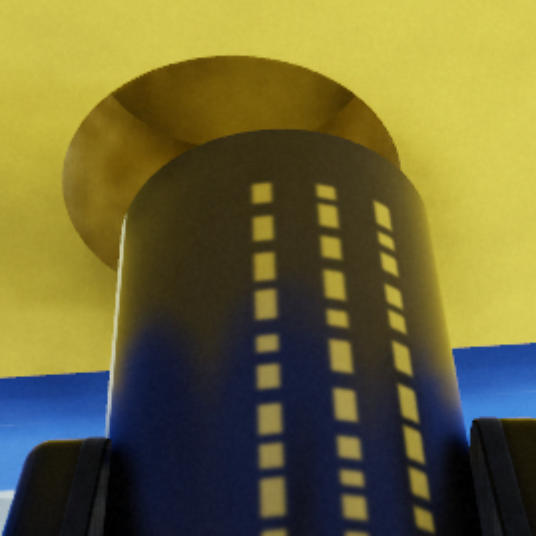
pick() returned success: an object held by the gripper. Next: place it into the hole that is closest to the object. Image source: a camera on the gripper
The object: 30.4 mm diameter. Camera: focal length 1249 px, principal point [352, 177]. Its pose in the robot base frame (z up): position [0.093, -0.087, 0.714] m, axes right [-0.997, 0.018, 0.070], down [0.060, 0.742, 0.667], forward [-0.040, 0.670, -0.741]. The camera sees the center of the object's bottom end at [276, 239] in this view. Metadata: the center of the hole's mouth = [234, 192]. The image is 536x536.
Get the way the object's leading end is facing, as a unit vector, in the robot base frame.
[0.01, -0.01, -1.00]
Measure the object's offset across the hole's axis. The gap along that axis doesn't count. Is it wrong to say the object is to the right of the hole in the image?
No
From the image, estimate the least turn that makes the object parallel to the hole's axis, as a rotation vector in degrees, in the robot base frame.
[1, 0, 0]
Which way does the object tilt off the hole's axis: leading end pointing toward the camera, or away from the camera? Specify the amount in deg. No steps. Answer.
Toward, 1°
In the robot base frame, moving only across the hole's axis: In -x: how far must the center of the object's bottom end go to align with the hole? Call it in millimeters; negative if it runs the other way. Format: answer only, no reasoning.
-4.0
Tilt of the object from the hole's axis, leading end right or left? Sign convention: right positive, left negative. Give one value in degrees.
0
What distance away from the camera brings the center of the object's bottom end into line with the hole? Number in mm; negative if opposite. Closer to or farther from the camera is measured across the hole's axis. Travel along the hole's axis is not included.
-2.2
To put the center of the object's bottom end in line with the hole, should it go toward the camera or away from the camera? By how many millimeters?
Toward, 2.2 mm
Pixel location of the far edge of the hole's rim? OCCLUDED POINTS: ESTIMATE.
[237, 306]
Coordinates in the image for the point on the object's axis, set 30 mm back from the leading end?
[289, 500]
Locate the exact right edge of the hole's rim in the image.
[401, 188]
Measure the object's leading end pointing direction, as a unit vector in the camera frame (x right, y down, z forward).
[-0.08, -0.67, 0.73]
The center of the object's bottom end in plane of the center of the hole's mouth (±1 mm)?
No
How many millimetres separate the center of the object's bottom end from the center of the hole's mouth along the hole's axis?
4.6 mm
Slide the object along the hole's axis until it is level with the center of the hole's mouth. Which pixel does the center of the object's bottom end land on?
[275, 207]
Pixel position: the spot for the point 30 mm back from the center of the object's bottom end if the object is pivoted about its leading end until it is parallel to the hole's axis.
[286, 498]
